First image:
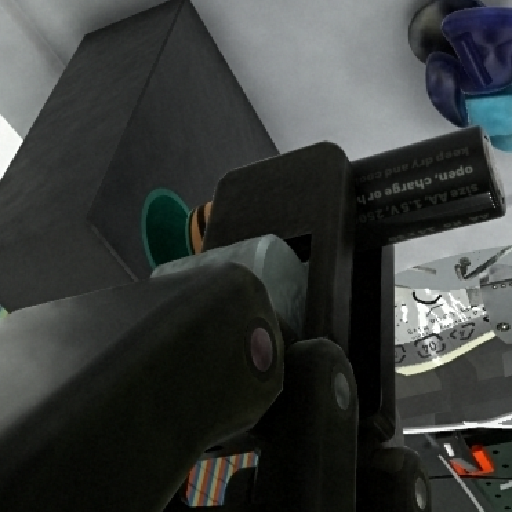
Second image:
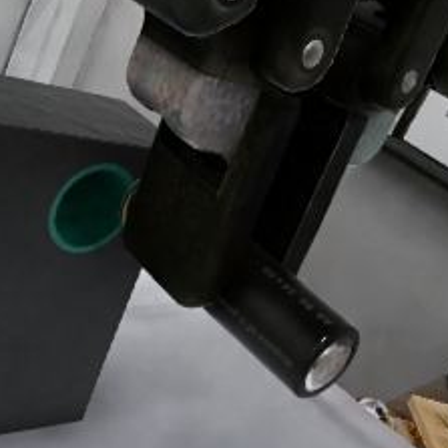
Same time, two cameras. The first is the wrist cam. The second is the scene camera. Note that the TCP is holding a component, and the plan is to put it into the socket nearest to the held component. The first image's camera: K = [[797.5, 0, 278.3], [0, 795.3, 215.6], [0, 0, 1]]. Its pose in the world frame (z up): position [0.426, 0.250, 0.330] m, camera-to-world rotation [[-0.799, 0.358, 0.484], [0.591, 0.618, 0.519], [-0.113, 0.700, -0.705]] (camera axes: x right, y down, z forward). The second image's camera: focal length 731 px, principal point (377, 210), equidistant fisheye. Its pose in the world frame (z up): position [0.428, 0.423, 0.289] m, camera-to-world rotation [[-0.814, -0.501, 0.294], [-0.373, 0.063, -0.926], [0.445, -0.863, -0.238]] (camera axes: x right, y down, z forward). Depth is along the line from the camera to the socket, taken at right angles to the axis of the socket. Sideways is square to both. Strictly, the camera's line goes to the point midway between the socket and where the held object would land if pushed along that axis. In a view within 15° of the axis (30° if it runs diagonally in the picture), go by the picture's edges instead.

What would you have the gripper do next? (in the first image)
Shift the component 2.5 mm up in the image and 8.3 mm away from the camera. Then push it straight in.
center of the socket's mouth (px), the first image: (173, 241)
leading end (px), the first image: (199, 248)
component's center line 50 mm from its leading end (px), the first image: (490, 170)
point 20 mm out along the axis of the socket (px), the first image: (270, 215)
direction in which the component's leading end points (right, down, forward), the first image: [-0.90, 0.25, 0.37]
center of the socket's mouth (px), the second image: (93, 209)
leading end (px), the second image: (145, 198)
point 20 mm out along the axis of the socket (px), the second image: (148, 264)
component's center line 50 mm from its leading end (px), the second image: (327, 363)
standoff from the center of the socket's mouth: 9.2 mm
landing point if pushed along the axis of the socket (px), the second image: (120, 175)
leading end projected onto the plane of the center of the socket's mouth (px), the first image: (153, 260)
